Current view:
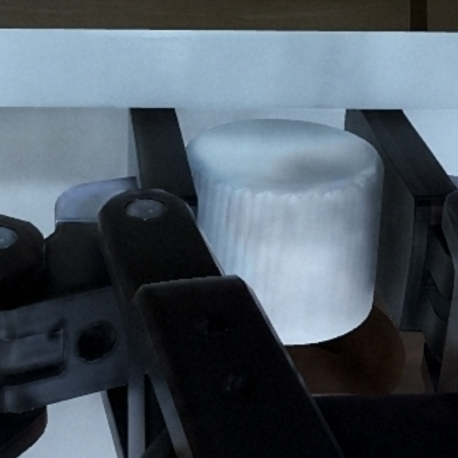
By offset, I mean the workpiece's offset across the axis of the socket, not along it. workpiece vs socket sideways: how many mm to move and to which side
5.6 mm, right

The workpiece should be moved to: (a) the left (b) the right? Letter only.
b

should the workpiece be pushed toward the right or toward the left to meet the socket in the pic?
toward the right

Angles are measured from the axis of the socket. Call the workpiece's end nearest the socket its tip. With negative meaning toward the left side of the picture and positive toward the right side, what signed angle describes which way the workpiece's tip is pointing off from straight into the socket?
+3°

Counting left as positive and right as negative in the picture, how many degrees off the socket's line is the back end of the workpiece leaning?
3°

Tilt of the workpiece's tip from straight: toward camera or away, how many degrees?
Toward, 8°

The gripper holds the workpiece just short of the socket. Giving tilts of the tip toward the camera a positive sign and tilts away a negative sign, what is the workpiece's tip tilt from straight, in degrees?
+8°

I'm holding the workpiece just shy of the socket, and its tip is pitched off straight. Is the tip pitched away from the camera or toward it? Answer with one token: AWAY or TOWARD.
TOWARD
